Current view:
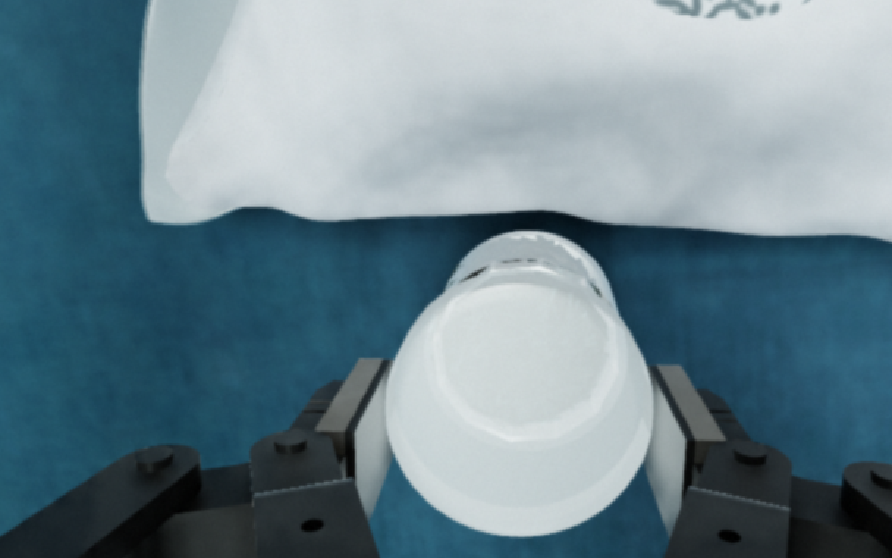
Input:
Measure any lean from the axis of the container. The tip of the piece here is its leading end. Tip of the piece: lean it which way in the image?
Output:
Right

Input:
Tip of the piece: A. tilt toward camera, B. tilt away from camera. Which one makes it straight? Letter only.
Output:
A

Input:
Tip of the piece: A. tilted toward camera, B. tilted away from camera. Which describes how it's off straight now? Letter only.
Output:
B

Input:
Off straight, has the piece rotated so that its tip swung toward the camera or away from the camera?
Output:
Away from the camera

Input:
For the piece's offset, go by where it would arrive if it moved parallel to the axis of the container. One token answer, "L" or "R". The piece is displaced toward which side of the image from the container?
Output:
L

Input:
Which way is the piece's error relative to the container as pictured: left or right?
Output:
Left

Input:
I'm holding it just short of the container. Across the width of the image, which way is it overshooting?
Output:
To the left.

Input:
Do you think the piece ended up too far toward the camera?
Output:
Yes

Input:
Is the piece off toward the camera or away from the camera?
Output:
toward the camera

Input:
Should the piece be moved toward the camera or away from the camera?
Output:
away from the camera
